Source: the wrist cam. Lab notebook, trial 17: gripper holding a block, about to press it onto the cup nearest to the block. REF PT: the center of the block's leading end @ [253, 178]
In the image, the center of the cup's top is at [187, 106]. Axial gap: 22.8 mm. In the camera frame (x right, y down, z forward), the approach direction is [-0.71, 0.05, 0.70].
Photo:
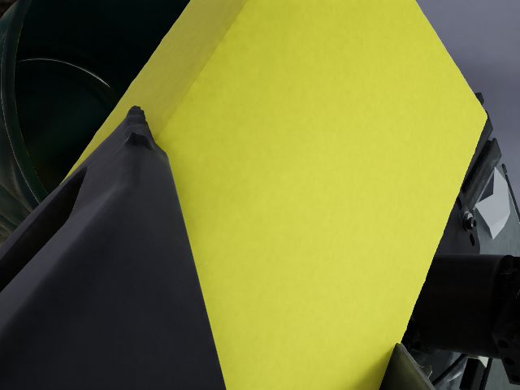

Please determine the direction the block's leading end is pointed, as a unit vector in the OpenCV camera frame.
[-0.64, -0.02, 0.77]

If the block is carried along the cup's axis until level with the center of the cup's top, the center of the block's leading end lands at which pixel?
[190, 185]

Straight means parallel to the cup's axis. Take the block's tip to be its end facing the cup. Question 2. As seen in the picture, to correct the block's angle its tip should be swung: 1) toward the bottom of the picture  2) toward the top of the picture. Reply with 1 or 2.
1

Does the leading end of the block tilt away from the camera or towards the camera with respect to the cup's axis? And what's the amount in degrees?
away, 6 degrees

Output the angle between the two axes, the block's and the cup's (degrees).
7 degrees
